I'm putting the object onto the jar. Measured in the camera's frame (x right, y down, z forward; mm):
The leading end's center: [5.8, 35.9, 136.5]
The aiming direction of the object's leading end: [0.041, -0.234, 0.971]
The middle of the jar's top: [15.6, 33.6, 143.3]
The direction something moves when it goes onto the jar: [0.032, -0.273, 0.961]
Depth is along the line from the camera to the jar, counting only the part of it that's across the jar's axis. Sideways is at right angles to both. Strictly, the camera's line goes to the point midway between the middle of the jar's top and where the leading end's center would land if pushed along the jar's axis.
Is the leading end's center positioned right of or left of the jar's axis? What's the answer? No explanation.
left
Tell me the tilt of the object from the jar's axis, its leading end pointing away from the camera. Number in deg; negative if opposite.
2
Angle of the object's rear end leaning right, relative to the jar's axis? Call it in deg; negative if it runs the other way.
0
